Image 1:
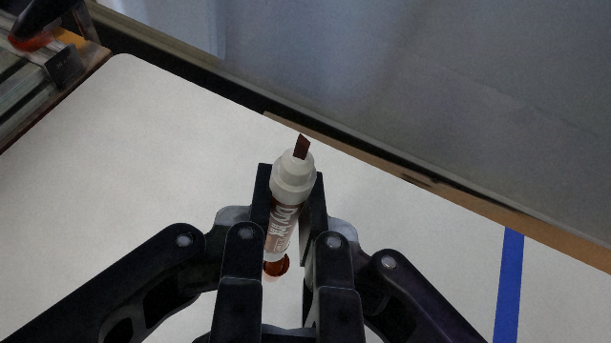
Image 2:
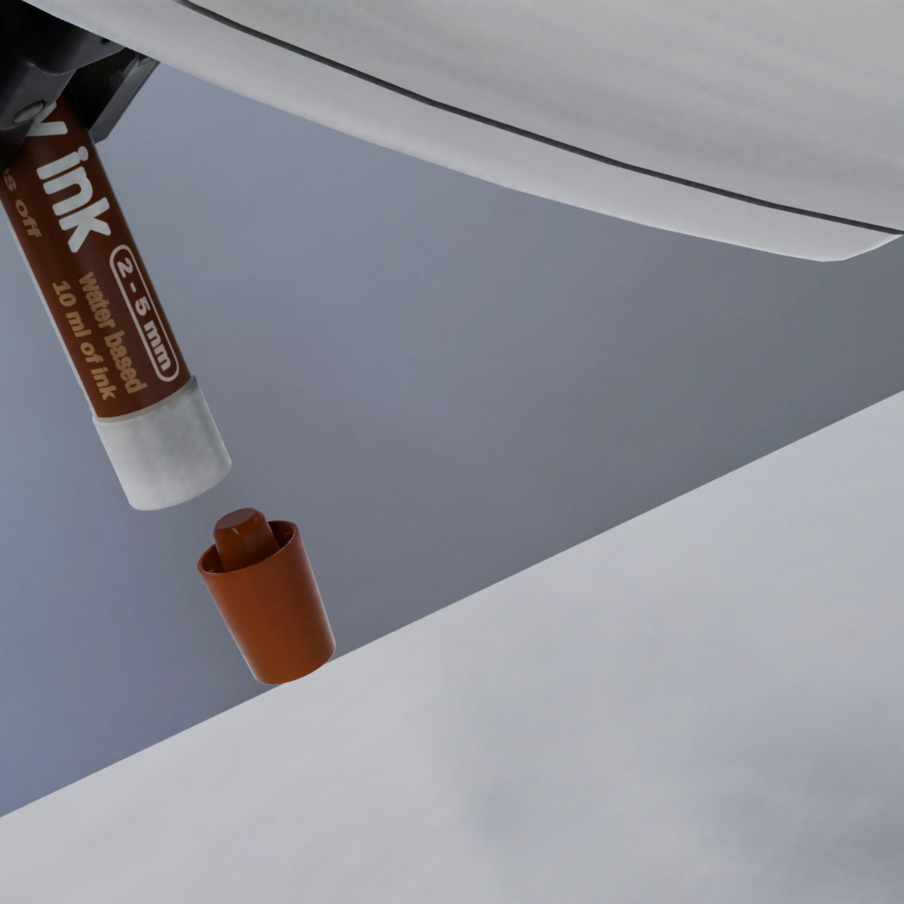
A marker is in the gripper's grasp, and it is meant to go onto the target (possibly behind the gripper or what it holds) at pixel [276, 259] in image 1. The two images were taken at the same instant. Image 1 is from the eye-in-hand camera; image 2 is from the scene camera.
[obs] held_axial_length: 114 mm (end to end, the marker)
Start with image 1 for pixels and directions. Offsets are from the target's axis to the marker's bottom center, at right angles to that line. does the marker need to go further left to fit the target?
no
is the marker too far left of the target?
yes
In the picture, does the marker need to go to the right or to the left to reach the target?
It needs to go to the right.
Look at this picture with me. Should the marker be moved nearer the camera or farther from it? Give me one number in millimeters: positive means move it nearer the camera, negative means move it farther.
+3.5 mm
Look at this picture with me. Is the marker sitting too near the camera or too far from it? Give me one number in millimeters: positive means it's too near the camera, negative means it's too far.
-3.5 mm
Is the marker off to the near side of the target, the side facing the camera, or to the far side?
far
